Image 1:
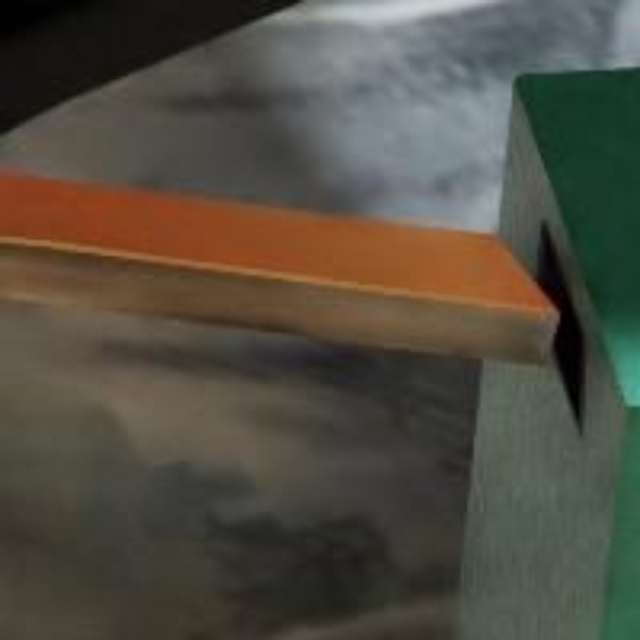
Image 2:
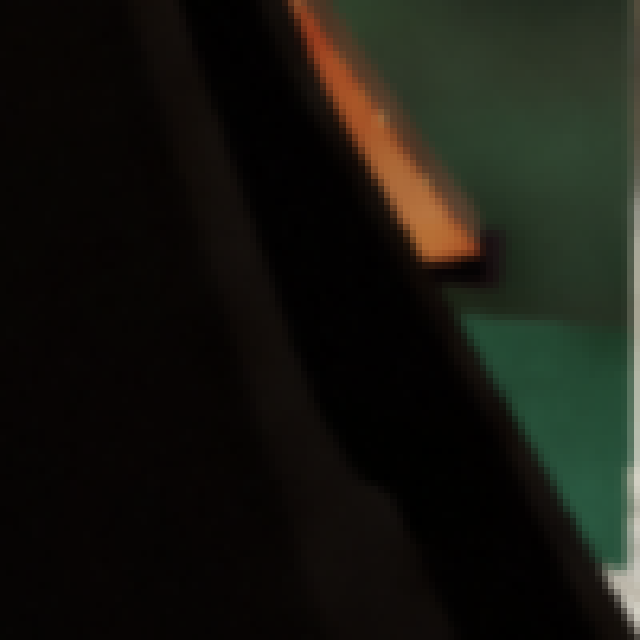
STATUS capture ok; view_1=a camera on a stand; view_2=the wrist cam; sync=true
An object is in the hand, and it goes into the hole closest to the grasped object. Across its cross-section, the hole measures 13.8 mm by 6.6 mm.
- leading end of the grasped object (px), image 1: (521, 299)
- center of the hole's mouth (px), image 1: (562, 327)
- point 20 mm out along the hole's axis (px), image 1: (295, 345)
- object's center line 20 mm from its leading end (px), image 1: (308, 274)
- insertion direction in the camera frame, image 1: [0.97, -0.06, 0.22]
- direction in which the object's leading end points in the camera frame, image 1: [0.76, 0.11, 0.64]
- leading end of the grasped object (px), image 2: (421, 243)
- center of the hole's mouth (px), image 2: (411, 252)
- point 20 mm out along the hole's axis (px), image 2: (407, 82)
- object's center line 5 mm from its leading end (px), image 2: (404, 220)
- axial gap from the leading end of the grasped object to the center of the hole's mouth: 3 mm
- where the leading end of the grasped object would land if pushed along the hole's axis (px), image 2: (422, 268)
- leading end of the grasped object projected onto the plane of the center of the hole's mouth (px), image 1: (561, 296)

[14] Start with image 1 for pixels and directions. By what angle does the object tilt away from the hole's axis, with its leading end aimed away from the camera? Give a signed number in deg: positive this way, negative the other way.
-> +27.9

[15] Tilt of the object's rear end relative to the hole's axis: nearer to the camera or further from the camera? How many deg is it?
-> nearer, 27.9°

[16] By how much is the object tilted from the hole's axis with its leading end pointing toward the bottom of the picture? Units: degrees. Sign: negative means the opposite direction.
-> +7.9

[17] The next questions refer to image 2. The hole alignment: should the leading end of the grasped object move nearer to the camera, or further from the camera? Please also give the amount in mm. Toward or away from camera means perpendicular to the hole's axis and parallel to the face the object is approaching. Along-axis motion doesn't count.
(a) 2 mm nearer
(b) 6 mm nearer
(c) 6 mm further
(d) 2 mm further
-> d

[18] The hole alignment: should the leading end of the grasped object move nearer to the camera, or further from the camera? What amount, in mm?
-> further, 2 mm
